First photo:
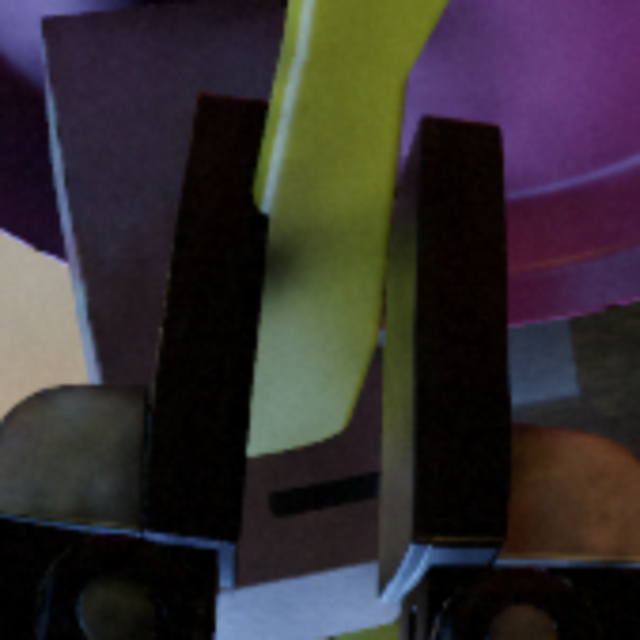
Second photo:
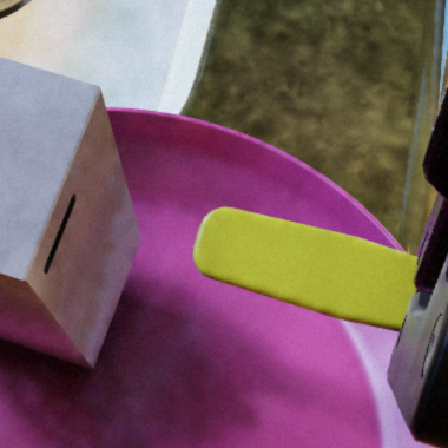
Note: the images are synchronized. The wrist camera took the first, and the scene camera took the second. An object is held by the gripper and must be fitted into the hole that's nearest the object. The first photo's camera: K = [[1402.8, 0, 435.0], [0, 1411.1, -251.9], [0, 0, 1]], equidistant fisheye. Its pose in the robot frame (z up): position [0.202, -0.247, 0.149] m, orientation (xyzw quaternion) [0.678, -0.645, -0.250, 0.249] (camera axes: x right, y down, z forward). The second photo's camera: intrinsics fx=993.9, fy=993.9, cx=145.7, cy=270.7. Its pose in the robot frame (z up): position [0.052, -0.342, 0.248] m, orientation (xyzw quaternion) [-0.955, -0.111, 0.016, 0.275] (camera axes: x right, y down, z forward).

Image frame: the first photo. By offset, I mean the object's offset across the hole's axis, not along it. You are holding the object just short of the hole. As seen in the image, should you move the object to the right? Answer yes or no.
Yes

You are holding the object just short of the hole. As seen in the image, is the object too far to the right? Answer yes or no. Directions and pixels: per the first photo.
No

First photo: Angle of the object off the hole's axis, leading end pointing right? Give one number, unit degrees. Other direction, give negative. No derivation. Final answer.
+1.0

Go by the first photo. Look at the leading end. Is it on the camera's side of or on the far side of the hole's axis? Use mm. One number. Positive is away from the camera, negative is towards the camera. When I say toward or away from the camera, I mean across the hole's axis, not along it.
-3

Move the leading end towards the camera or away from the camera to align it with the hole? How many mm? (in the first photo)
3 mm away

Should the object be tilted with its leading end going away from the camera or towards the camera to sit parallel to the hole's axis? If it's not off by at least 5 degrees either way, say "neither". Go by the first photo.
neither

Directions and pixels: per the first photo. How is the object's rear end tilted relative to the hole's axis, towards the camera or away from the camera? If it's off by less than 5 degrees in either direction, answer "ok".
ok

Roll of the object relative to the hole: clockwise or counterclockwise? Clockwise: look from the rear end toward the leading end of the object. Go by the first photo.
Counterclockwise

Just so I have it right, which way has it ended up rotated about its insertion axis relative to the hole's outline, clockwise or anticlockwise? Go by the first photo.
Anticlockwise

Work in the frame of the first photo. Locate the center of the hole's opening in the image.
(329, 494)

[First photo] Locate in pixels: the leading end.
(285, 440)

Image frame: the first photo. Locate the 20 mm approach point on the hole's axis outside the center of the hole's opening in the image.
(347, 445)

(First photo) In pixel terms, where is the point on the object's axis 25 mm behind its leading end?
(299, 362)

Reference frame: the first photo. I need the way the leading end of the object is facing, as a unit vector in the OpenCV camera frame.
[-0.15, 0.73, 0.67]

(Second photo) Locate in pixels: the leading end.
(196, 236)

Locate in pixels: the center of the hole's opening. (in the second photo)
(60, 233)

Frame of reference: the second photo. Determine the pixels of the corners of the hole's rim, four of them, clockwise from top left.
(73, 191), (76, 198), (46, 275), (43, 270)

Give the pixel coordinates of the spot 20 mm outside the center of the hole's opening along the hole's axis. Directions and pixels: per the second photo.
(157, 265)

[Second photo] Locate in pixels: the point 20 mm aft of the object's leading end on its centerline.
(298, 264)

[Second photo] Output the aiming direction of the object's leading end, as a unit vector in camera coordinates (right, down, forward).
[-0.95, -0.28, 0.16]

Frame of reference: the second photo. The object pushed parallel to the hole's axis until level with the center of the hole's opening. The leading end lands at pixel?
(75, 197)

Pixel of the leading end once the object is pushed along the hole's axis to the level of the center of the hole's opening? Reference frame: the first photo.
(270, 502)

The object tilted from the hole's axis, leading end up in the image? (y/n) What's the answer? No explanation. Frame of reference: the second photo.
No

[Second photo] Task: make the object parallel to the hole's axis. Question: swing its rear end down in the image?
Yes
